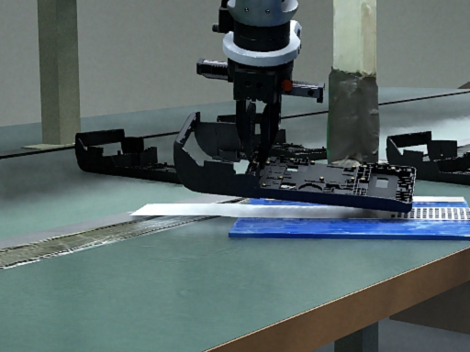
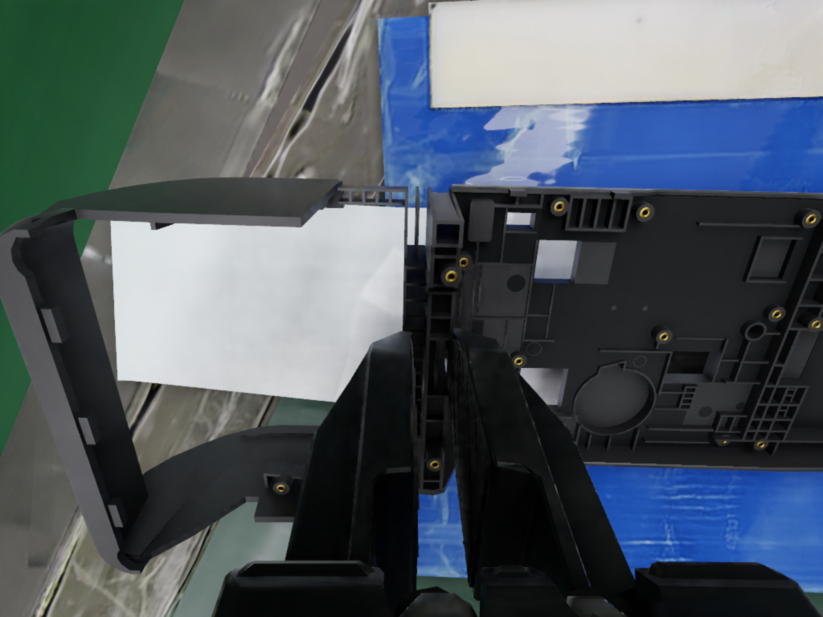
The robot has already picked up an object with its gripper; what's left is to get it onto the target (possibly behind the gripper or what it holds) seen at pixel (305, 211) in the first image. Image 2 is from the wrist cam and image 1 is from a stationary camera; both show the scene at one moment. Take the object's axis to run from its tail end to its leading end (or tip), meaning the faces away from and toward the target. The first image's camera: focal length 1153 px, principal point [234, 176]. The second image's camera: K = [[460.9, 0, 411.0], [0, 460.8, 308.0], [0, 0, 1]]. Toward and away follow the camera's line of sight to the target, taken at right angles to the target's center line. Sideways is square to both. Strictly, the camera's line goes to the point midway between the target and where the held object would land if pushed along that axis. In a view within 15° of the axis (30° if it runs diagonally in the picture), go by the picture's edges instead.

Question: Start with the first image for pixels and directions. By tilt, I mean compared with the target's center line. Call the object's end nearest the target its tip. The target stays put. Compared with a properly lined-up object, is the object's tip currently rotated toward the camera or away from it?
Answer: The tip is rotated 18° away from the camera.

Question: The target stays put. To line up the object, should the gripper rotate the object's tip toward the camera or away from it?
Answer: Rotate the tip 18° toward the camera.

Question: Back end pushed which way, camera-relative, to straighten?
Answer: Away from the camera.

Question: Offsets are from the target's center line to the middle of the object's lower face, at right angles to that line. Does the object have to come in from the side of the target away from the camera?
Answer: No

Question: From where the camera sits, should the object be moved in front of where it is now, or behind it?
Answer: behind

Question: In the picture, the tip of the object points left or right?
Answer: left

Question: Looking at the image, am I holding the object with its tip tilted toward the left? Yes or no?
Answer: Yes

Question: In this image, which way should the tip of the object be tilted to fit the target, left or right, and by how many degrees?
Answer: Right, 3 degrees
